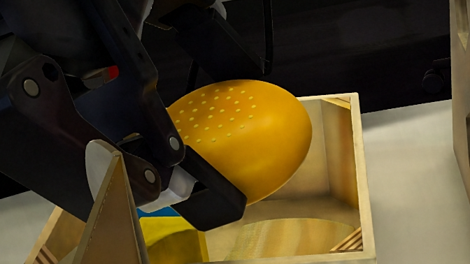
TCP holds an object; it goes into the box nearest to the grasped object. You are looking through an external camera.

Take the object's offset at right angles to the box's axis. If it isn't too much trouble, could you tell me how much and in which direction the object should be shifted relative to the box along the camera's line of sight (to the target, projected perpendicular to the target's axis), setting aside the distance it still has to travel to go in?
14.1 mm away from the camera
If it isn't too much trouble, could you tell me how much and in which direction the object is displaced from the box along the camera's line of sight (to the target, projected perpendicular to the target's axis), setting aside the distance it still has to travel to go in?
14.1 mm toward the camera
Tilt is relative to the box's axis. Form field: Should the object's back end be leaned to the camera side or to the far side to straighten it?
The back end should be leaned 10° to the far side.
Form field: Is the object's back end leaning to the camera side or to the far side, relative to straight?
The back end leans 10° to the camera side.
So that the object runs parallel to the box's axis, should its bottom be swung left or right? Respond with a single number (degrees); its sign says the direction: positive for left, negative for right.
8
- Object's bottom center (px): (228, 151)
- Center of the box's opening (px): (215, 170)
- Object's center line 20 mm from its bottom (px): (215, 115)
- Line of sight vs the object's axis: 51°
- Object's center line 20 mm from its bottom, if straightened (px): (221, 109)
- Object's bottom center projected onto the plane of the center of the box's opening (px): (234, 185)
